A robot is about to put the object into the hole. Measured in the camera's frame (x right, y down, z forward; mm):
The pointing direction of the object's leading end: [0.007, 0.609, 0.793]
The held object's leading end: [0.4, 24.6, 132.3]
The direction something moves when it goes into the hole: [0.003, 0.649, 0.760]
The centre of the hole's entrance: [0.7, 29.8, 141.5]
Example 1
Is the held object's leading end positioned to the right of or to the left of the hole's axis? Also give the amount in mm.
left, 0.3 mm
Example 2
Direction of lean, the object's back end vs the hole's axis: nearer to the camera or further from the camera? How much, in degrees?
nearer, 3°
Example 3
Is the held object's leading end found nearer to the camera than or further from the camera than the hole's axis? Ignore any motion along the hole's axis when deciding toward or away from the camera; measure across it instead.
nearer
